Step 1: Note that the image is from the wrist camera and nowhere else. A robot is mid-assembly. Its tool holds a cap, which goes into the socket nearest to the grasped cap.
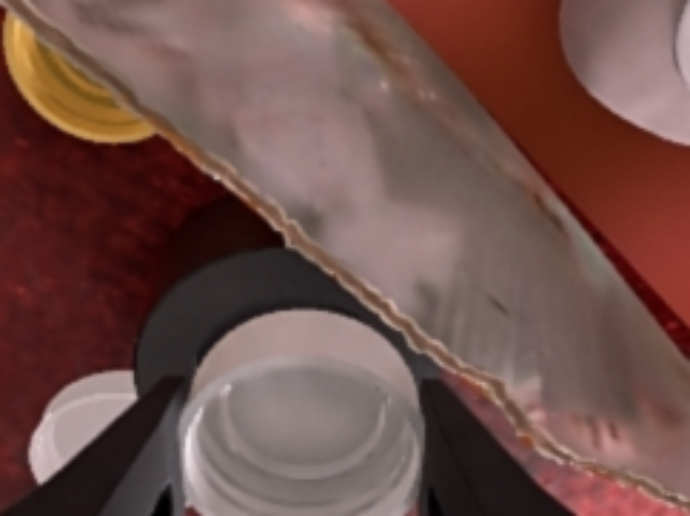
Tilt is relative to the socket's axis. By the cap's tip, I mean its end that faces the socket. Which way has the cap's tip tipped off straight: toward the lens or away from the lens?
Away from the lens, by 5°.

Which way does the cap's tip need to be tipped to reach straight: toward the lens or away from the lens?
Toward the lens, by 5°.

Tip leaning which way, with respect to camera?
Away from the camera.

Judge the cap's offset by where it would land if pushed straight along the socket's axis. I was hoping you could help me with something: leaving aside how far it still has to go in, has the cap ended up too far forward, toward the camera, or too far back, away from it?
forward

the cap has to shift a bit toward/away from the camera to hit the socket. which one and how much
away, 22 mm

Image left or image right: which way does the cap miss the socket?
Image right

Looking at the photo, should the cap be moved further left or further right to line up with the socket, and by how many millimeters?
Further left, 2 mm

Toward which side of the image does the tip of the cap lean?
Right

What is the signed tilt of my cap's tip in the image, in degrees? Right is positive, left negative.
4°

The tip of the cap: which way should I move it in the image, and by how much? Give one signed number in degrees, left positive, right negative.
4°
